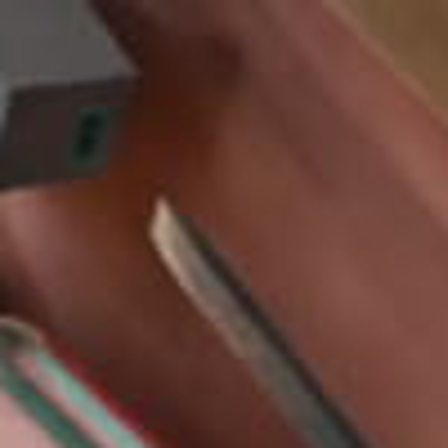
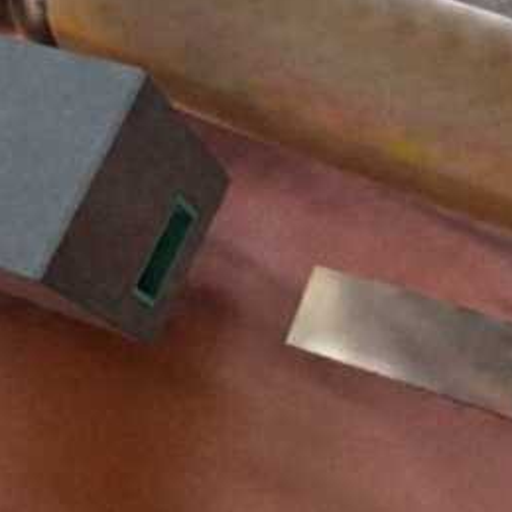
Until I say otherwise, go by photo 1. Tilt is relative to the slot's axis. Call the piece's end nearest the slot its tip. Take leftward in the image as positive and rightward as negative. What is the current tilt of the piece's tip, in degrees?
2°
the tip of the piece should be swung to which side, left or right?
right
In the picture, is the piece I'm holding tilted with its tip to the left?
Yes
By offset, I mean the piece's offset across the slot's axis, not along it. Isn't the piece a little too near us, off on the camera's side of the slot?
No
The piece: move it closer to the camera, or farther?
Closer
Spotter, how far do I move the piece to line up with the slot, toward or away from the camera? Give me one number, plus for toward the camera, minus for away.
+1.7 mm
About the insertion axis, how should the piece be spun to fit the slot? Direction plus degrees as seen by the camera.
CW 4°
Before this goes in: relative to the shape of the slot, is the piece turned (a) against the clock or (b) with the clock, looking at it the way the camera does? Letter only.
a
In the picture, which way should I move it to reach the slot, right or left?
left
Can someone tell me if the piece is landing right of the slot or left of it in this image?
It's landing right of it.
